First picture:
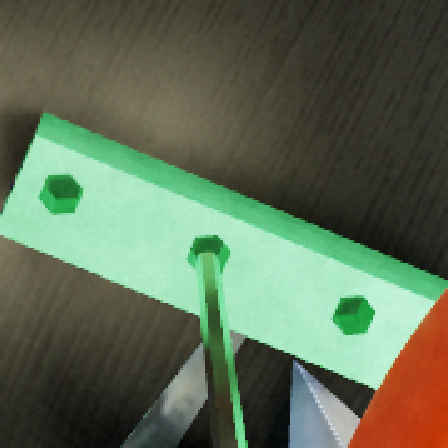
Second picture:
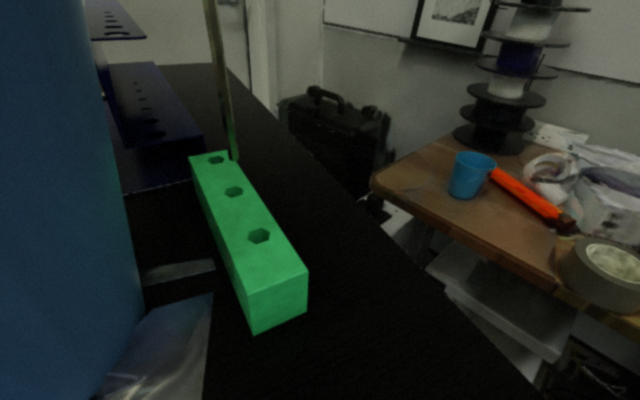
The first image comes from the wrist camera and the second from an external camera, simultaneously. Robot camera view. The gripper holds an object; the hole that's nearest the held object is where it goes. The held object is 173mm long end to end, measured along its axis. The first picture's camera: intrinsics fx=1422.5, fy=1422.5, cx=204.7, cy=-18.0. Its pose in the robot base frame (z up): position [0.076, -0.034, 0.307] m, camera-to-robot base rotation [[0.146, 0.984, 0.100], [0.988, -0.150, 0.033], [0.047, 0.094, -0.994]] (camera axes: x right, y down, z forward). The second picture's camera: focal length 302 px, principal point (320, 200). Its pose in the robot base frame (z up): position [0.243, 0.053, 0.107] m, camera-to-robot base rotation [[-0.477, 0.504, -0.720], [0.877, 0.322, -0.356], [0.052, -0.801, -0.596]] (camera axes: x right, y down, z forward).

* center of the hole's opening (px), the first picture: (208, 255)
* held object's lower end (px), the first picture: (207, 261)
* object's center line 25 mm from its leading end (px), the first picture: (214, 298)
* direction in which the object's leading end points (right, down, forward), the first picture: [-0.05, -0.06, 1.00]
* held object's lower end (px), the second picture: (234, 159)
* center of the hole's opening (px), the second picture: (233, 191)
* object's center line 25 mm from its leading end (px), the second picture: (228, 103)
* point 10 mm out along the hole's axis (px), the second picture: (231, 173)
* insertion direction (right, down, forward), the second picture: [-0.05, 0.80, 0.60]
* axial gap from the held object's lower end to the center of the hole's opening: 15.1 mm
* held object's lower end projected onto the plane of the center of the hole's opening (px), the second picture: (237, 188)
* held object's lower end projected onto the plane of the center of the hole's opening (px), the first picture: (203, 239)
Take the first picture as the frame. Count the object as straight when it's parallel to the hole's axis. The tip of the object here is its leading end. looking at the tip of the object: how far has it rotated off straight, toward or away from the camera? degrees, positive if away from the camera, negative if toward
+2°
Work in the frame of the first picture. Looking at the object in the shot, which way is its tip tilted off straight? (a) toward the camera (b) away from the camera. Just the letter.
b
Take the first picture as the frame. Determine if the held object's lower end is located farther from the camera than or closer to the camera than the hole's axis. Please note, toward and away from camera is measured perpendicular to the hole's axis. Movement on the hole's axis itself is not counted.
closer
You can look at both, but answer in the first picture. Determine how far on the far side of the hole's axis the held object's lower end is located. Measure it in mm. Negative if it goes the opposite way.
-3.4
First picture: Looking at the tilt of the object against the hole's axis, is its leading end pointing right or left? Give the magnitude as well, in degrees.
1° left
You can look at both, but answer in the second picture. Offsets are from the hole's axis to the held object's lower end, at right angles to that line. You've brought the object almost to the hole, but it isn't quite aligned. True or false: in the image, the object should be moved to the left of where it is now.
True
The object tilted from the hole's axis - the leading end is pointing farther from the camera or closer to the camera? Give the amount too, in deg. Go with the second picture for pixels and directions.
1° closer
